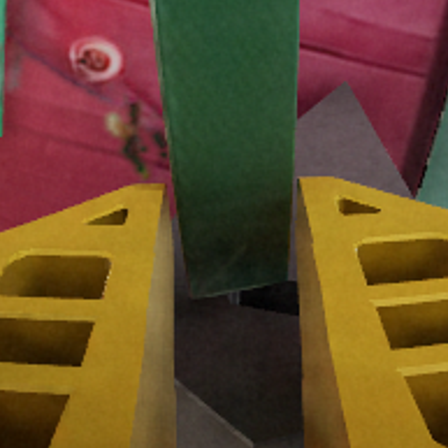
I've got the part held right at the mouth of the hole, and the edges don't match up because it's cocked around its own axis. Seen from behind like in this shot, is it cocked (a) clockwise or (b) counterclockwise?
b
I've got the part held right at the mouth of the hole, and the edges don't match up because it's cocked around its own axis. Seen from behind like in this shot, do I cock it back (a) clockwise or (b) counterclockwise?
a
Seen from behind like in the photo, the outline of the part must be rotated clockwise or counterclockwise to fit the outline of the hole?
clockwise
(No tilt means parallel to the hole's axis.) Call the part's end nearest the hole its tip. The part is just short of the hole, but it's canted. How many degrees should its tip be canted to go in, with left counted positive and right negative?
+4°
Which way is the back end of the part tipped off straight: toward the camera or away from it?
The back end is tipped toward the camera.
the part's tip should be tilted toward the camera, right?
yes
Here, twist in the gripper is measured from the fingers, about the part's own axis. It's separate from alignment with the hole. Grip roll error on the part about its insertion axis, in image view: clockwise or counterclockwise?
counterclockwise
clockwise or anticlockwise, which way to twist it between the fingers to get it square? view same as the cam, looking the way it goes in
clockwise
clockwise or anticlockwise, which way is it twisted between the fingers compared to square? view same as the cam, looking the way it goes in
anticlockwise
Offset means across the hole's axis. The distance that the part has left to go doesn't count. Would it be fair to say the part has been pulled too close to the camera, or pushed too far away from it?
pulled
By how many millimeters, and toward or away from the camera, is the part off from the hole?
4.7 mm toward the camera.
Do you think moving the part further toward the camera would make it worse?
Yes
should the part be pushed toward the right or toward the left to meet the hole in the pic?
toward the right
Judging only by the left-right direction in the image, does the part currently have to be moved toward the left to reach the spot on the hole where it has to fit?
No
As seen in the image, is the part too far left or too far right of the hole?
Too far left
